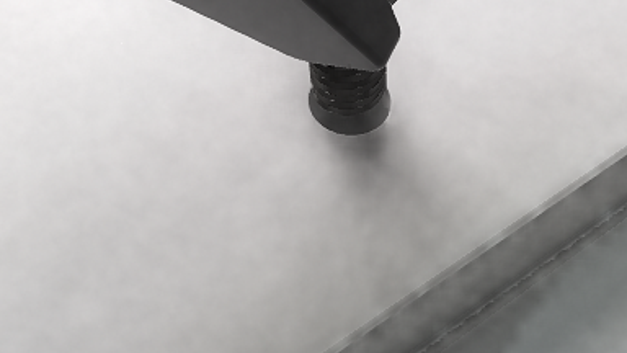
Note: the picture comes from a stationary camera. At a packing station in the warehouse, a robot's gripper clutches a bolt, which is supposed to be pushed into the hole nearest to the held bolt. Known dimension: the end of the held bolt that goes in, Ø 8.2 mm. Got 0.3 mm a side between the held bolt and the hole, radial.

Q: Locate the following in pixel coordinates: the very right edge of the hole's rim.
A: [390, 103]
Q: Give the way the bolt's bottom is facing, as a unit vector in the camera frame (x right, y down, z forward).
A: [0.05, 0.58, 0.81]
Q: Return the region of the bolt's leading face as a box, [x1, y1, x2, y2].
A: [311, 53, 386, 117]
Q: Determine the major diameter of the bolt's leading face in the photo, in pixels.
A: 75
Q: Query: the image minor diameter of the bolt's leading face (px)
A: 64
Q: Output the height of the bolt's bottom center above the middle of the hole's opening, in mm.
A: 2.8
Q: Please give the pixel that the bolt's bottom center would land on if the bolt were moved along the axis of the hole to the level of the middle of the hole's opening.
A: [347, 100]
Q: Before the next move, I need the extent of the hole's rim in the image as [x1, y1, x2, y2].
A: [309, 68, 390, 133]
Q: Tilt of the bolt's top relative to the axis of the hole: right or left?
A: left
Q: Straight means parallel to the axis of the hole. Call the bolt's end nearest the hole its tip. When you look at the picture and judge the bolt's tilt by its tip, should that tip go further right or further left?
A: The tip should go further left.
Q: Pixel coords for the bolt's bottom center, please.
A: [348, 84]
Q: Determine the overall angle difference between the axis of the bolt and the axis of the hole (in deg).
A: 8
